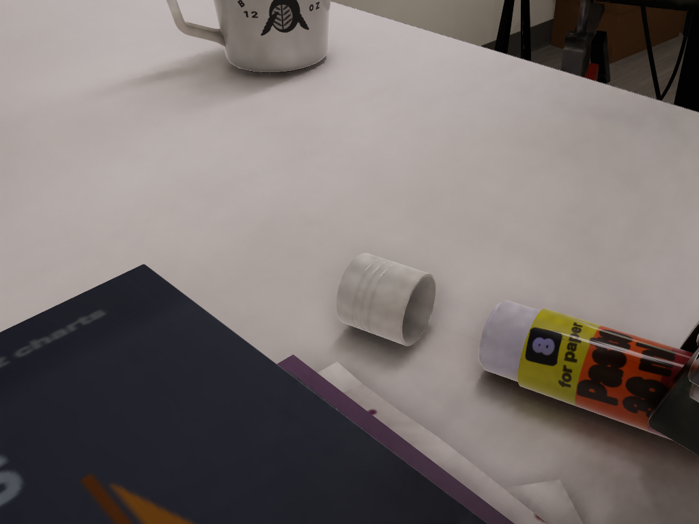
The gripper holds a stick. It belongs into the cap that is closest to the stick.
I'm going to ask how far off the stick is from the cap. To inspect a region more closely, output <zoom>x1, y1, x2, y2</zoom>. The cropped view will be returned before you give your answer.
<zoom>329, 150, 699, 520</zoom>
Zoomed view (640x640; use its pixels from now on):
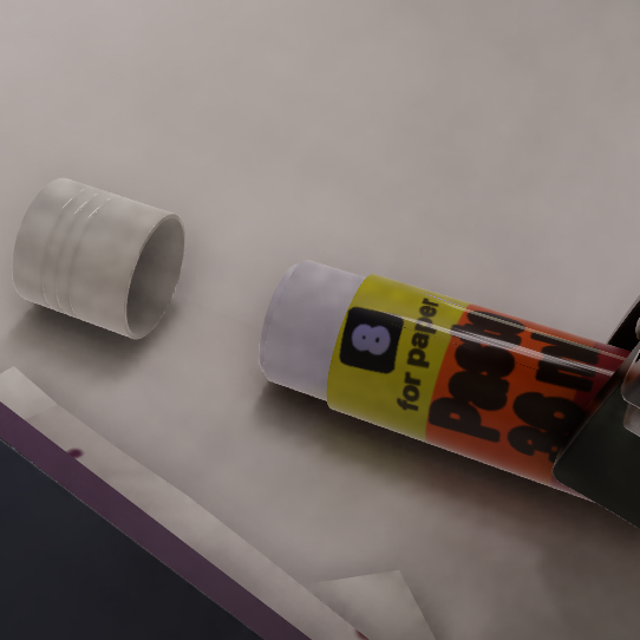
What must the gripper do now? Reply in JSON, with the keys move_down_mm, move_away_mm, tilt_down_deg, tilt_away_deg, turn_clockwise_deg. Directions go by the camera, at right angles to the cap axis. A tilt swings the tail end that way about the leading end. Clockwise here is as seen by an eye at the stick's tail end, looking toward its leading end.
{"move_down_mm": 0.5, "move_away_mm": -3.0, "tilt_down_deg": 1, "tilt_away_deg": 0, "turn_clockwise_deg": 0}
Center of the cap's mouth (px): (156, 276)
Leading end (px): (280, 317)
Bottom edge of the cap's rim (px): (136, 335)
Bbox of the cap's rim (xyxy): [126, 218, 184, 334]
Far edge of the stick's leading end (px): (294, 322)
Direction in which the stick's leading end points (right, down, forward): [-0.85, -0.26, 0.45]
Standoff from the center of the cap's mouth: 28 mm
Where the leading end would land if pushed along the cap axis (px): (161, 276)
